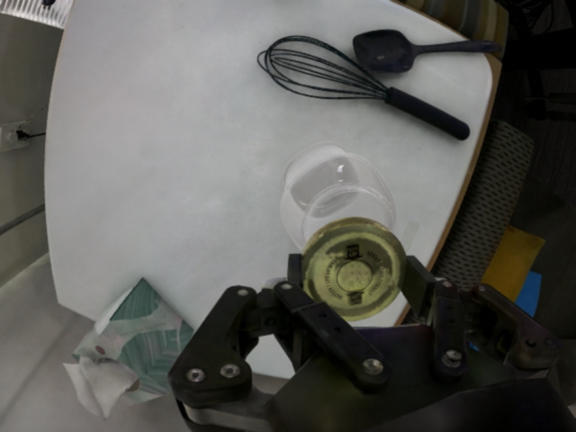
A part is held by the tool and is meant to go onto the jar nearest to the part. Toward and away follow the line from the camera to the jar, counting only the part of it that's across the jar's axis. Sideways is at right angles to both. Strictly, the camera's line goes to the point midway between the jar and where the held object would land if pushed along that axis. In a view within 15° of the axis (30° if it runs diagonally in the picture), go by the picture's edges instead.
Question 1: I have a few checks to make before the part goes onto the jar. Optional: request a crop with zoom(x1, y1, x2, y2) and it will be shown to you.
zoom(210, 160, 470, 420)
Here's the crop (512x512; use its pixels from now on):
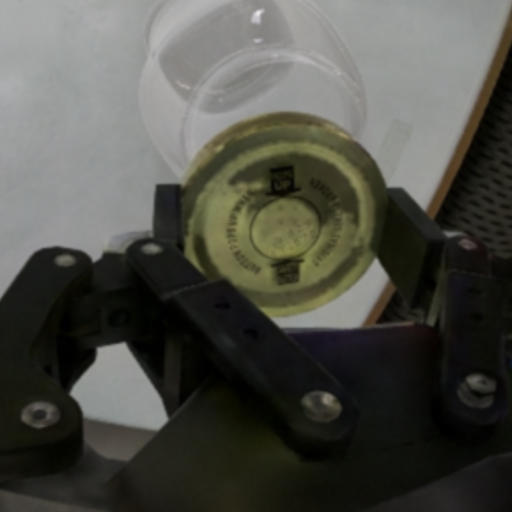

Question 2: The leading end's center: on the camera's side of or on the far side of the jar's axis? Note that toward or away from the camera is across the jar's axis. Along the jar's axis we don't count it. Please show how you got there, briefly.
Leading end at (278, 213), jar at (282, 150)
Gap along the axis ≈ 6.3 mm
Pushed straight on, it lands at (274, 203)
Its miss has a component of 44.6 px away from the camera
Scale that way ≈ 2.78 px/mm
Offset = 44.6 / 2.78 = 16.0 mm
Final answer: far side

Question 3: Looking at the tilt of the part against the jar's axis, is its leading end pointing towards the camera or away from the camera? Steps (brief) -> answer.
Leading end at (278, 213)
10 mm back along its center line: (284, 228)
If it were straight, that would be at (285, 230)
The difference has a component of 1.9 px towards the camera
At about 2.78 px/mm, that's 1.9 / 2.78 = 0.7 mm
Its tail end leans asin(0.7 / 10) = 4° that way, so its leading end points away from the camera
Final answer: away

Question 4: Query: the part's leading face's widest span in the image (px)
210

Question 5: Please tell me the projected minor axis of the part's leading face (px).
183

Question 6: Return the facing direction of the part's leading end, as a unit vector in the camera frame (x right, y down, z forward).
[0.03, -0.27, 0.96]

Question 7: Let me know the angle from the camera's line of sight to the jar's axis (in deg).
27

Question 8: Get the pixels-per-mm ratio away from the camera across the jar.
2.9
